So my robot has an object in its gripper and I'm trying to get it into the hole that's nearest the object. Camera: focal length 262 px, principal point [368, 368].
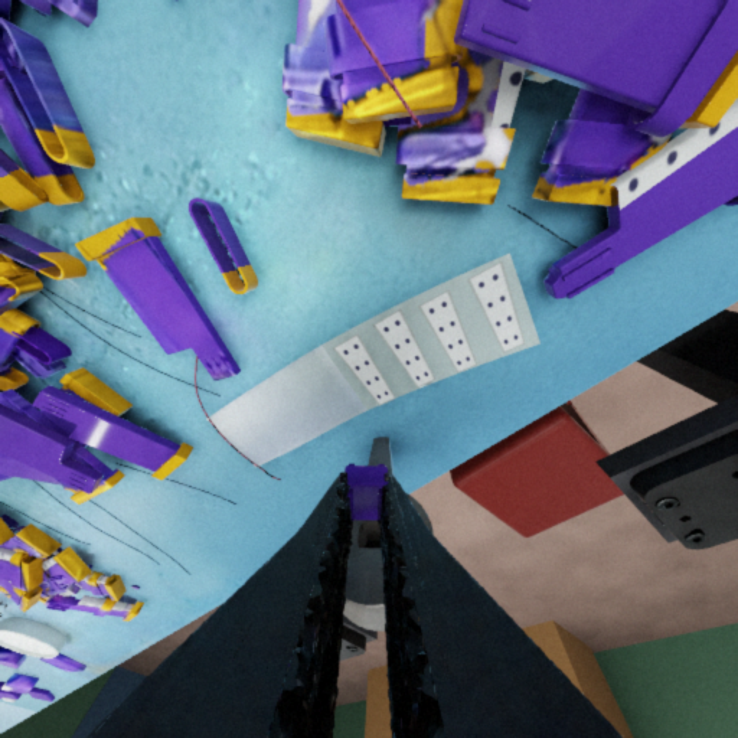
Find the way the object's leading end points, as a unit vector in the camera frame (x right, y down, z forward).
[0.00, 0.80, 0.59]
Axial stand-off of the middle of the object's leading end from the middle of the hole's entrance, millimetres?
26.2 mm
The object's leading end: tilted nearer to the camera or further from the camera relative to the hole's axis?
further
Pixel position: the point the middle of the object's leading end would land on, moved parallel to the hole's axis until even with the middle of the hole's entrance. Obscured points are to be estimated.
[377, 551]
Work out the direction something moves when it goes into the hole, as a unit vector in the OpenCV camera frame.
[0.17, 0.88, 0.44]
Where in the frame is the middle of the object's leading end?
[366, 510]
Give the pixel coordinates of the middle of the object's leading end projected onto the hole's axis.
[364, 494]
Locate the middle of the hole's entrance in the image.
[374, 534]
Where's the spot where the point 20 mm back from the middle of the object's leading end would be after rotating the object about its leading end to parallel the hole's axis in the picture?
[356, 472]
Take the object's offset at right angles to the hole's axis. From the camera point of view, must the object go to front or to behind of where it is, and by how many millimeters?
To behind, 7.2 mm
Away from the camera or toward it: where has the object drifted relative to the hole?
Toward it
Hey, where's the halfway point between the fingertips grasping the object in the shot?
[366, 486]
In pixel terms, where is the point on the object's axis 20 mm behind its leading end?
[366, 481]
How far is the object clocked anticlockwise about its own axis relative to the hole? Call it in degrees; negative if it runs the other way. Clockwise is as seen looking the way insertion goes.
+3
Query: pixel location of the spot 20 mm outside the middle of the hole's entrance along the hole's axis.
[367, 504]
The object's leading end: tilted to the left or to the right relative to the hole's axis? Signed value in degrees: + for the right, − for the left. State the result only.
-7
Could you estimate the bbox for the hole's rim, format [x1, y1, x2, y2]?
[356, 521, 391, 548]
